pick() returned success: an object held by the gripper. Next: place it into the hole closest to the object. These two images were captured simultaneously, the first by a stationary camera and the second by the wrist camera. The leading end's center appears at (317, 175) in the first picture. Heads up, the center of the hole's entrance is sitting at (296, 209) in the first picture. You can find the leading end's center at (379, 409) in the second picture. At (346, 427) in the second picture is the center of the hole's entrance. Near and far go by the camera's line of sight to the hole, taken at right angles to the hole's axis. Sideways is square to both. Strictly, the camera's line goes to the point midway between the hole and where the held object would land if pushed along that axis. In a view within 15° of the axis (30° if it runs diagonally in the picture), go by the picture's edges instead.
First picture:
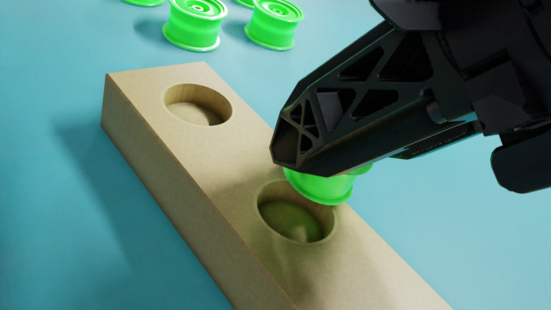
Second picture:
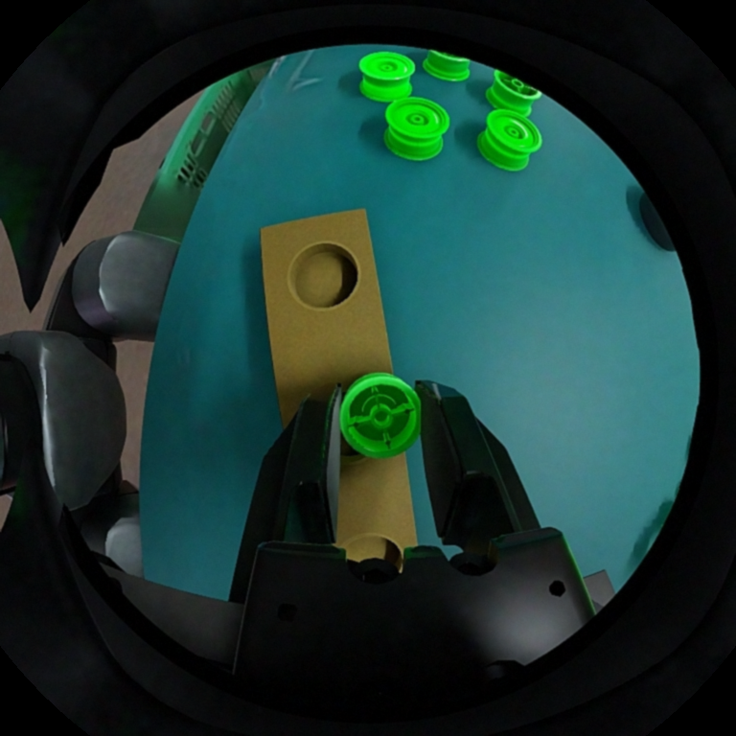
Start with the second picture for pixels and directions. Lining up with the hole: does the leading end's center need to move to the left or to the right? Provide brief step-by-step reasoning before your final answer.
Leading end at (379, 409), hole at (346, 427)
Gap along the axis ≈ 5.6 mm
Pushed straight in, it lands at (378, 407)
Its miss has a component of 32.5 px to the right
Scale that way ≈ 2.65 px/mm
Offset = 32.5 / 2.65 = 12.3 mm
So: Left

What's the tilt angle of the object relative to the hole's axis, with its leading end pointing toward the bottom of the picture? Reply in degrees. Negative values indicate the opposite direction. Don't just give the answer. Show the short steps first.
Leading end at (379, 409)
10 mm back along its center line: (380, 414)
If it were straight, that would be at (380, 412)
The difference has a component of 2.5 px toward the bottom of the picture
At about 3.01 px/mm, that's 2.5 / 3.01 = 0.8 mm
Its back end leans asin(0.8 / 10) = 5° that way, so its leading end points toward the top of the picture
So: -5

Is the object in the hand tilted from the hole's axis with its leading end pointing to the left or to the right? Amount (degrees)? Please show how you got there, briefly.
Leading end at (379, 409)
10 mm back along its center line: (380, 414)
If it were straight, that would be at (380, 412)
The difference has a component of 0.6 px to the right
At about 3.04 px/mm, that's 0.6 / 3.04 = 0.2 mm
Its back end leans asin(0.2 / 10) = 1° that way, so its leading end points to the left
So: 1° left

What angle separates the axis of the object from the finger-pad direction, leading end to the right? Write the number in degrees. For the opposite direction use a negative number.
0

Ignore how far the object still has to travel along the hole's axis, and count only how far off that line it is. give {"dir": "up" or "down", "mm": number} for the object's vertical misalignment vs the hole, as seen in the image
{"dir": "up", "mm": 7.8}

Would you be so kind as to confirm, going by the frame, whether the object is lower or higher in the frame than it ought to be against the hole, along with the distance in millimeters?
Higher, 7.8 mm
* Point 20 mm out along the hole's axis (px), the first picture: (317, 165)
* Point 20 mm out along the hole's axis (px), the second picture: (341, 438)
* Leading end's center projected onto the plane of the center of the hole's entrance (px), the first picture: (312, 187)

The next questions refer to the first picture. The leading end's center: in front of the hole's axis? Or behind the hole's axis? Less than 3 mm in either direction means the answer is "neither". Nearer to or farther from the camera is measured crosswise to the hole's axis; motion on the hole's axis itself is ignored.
Behind

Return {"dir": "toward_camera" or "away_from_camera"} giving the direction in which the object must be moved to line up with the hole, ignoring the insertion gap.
{"dir": "toward_camera"}
